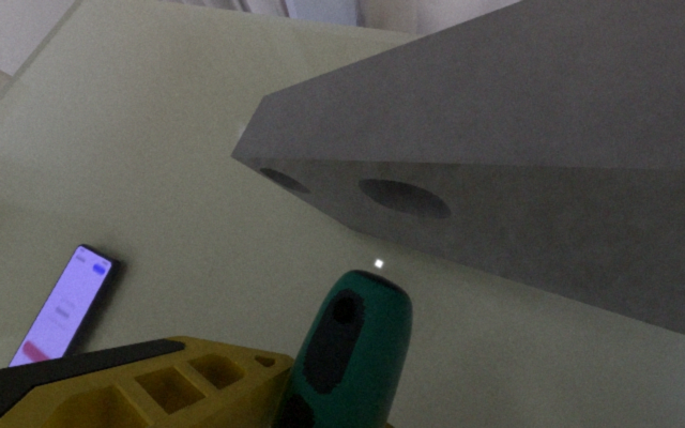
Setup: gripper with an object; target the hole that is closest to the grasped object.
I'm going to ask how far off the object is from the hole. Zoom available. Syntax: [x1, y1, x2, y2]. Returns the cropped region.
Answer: [240, 98, 570, 428]
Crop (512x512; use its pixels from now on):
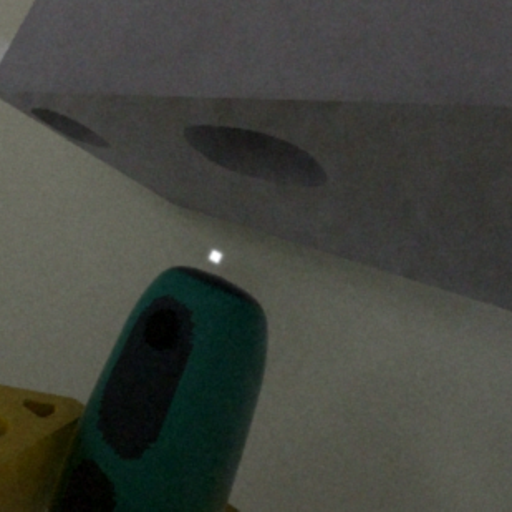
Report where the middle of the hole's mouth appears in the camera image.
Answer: [250, 157]
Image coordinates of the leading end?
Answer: [219, 275]
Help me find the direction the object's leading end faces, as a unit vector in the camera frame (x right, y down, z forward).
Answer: [0.40, -0.90, 0.20]
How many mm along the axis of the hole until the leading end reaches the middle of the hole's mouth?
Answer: 26.2 mm
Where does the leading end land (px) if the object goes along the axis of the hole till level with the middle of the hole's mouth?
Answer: [262, 163]
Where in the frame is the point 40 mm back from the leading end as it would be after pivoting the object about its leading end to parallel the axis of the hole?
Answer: [141, 476]
